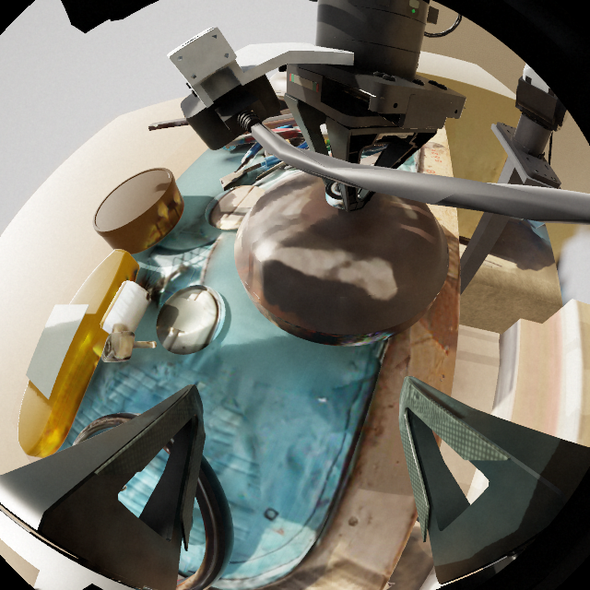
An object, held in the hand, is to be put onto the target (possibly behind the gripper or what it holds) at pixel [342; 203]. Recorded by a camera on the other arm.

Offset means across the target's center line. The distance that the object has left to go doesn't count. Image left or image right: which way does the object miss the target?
Image right
